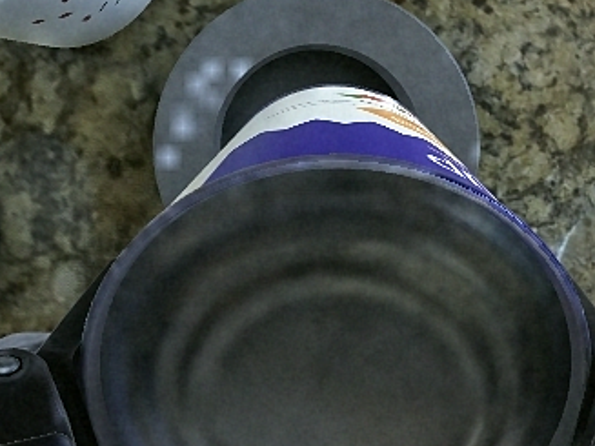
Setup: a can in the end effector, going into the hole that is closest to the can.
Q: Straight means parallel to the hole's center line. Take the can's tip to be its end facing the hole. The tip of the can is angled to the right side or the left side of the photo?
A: It is angled to the right side.
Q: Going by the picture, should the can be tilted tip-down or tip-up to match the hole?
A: tip-down
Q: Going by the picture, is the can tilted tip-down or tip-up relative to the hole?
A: tip-up
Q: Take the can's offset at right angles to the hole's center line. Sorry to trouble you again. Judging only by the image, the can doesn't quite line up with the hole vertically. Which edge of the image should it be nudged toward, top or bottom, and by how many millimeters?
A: Top, 13.4 mm
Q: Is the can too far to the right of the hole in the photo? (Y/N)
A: Y
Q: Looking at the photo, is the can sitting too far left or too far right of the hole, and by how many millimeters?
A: Too far right, 3.5 mm
